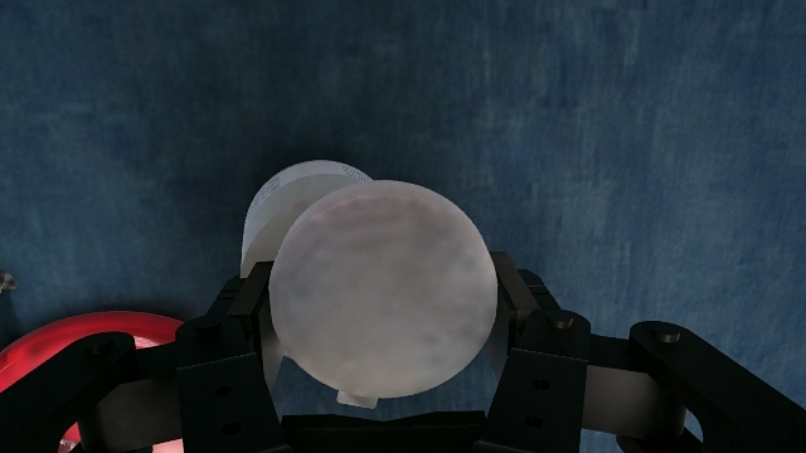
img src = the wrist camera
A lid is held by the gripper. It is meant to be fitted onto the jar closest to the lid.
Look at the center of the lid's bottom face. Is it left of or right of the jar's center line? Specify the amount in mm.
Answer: 11.4 mm right

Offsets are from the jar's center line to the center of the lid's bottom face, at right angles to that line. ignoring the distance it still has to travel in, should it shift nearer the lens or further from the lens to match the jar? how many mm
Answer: further from the lens, 1.6 mm

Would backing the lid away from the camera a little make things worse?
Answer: No

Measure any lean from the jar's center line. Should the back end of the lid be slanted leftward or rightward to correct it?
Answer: It should be slanted rightward.

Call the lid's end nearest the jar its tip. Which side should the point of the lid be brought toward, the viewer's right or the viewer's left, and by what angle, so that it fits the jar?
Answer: The viewer's left, 11°

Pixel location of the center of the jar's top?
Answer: [335, 284]

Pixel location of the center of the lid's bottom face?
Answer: [383, 283]

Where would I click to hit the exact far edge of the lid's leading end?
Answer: [414, 370]

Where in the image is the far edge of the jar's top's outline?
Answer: [364, 358]

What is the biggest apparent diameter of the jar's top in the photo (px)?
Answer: 187

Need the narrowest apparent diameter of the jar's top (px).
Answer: 167

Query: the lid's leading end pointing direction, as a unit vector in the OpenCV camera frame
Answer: [-0.03, -0.35, 0.94]

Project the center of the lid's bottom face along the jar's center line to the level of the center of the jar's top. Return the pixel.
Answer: [374, 263]

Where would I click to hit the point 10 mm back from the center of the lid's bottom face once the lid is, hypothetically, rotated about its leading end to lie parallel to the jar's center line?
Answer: [392, 301]
